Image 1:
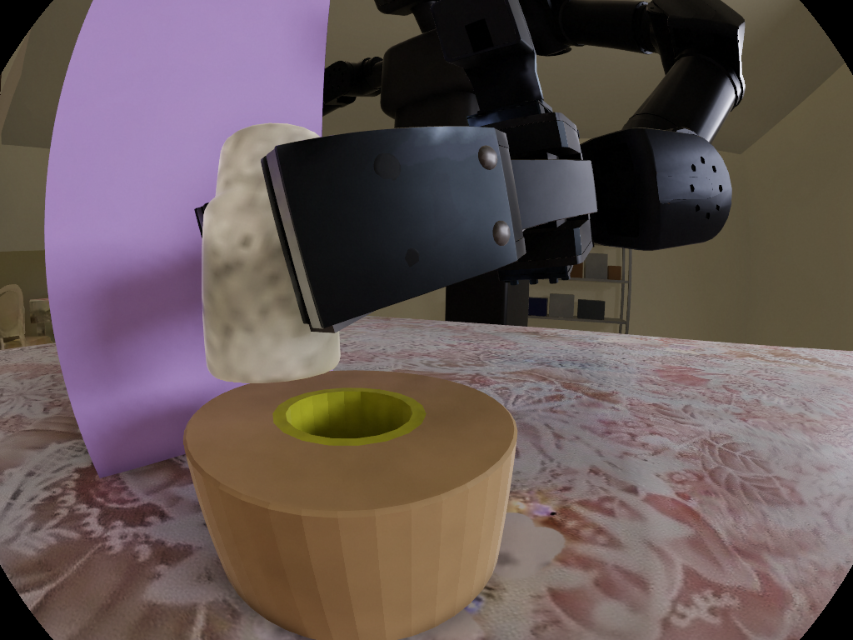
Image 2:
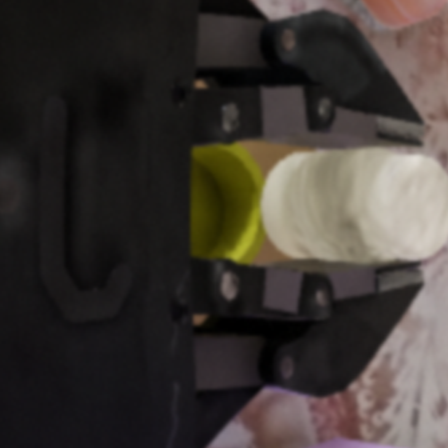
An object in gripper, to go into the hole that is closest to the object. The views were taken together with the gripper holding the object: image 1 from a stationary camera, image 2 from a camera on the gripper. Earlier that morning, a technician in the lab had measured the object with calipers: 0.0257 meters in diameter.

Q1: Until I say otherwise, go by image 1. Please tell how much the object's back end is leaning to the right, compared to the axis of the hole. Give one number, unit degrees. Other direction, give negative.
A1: -2
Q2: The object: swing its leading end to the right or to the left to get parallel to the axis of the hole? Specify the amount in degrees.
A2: left, 2°
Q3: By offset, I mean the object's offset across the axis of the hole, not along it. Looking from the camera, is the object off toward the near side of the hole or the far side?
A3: Near side
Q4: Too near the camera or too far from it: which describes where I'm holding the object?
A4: Too near the camera.
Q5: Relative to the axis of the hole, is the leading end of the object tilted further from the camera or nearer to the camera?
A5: nearer
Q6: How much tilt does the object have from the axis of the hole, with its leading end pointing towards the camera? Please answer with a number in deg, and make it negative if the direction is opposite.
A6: 3
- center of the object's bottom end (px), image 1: (274, 369)
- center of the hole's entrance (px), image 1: (348, 410)
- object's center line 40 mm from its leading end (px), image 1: (273, 163)
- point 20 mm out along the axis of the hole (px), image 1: (346, 325)
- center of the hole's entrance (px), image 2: (211, 207)
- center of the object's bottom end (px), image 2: (300, 205)
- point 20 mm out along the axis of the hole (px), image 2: (253, 201)
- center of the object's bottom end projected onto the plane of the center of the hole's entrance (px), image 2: (271, 208)
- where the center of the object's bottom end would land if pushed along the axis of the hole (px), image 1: (280, 433)
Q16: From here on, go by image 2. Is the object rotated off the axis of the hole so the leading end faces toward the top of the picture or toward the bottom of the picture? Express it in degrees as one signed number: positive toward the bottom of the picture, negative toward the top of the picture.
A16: -4
